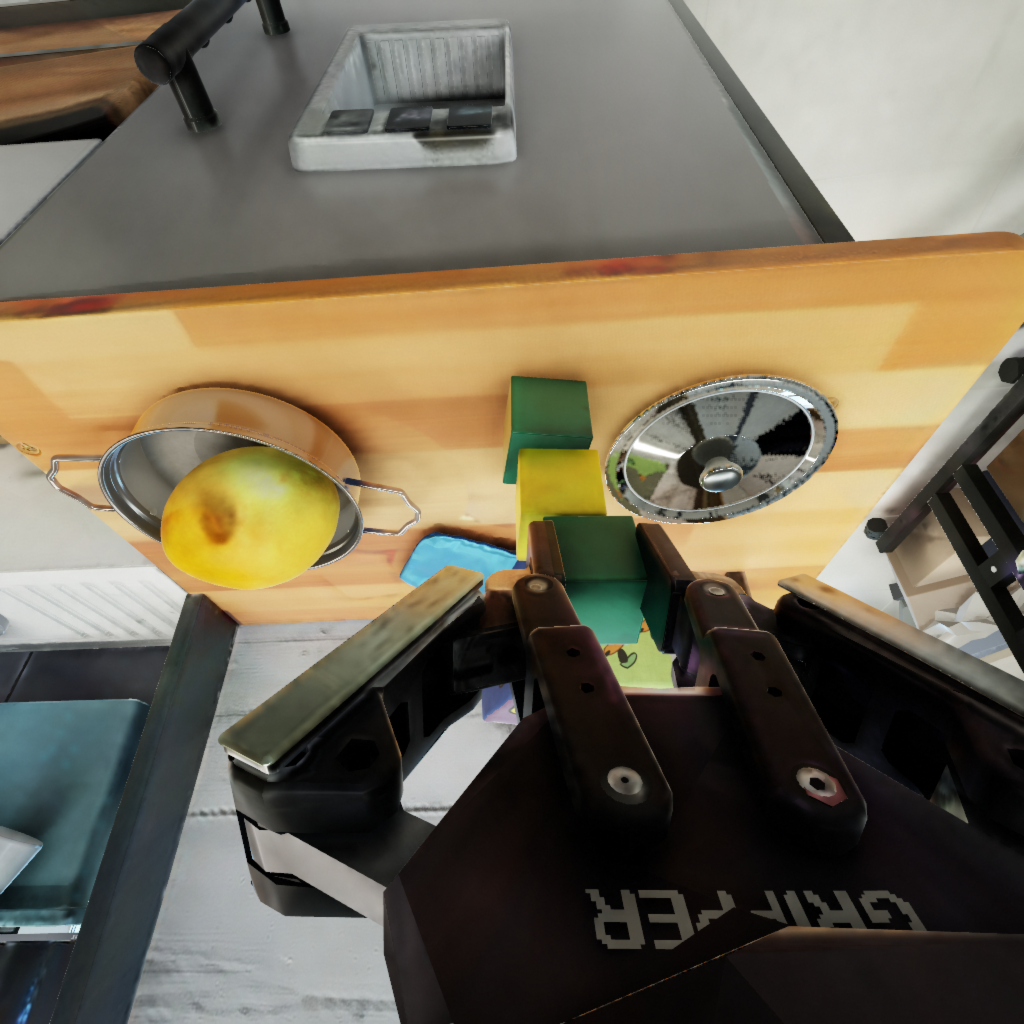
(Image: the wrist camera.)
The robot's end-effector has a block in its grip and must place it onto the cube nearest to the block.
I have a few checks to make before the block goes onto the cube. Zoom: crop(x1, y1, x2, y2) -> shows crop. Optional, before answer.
crop(440, 430, 710, 700)
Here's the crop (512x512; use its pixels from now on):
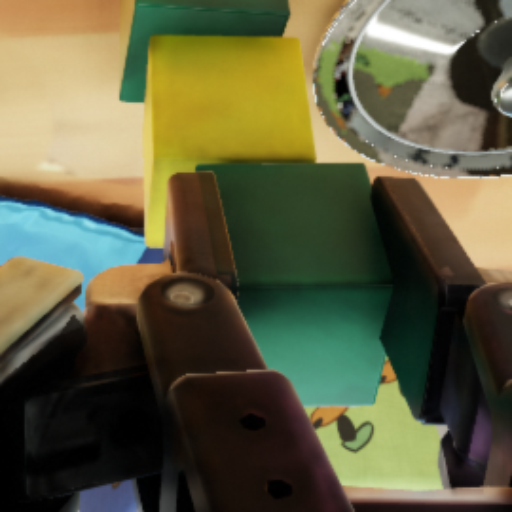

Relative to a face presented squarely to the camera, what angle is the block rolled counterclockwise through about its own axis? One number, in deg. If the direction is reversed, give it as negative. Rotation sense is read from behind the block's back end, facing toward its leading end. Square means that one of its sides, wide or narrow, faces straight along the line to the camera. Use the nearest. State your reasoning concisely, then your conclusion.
Across its leading end, its midline runs from [191, 225] to [353, 224]
Square to the camera, that would run from [192, 239] to [354, 210]
So it's rolled about 13° clockwise
Answer: -13

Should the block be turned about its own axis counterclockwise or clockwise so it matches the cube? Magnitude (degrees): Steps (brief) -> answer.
Across its leading end, its midline runs from [191, 225] to [353, 224]
Matched to the cube, that would run from [191, 223] to [353, 226]
So it's rolled about 2° counterclockwise
Answer: Clockwise, 2 degrees

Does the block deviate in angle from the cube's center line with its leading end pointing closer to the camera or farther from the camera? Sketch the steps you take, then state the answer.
If it were straight, the block would be seen about 59° from end-on
It's seen about 43° from end-on
Its back end leans 59 - 43 = 16° closer to the camera, so its leading end points farther from the camera
Answer: Farther

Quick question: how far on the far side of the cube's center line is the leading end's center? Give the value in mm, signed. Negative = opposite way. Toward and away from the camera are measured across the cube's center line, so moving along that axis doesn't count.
-3.1

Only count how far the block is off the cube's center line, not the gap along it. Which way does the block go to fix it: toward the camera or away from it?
Away from the camera, 3.1 mm.

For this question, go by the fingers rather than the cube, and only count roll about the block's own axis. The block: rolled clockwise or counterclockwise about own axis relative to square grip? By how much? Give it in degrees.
Counterclockwise, 2 degrees

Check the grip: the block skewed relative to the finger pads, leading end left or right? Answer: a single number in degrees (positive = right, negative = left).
-1

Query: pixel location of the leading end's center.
[272, 224]

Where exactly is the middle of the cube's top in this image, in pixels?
[226, 207]

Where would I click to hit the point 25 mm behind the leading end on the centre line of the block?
[292, 330]

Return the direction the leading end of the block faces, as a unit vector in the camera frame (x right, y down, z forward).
[-0.03, -0.62, 0.78]

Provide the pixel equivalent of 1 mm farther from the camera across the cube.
2.9

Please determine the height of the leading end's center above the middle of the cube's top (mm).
6.3 mm

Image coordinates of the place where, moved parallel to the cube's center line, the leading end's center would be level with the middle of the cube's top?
[269, 195]

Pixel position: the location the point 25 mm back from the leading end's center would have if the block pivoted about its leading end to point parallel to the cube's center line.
[286, 354]
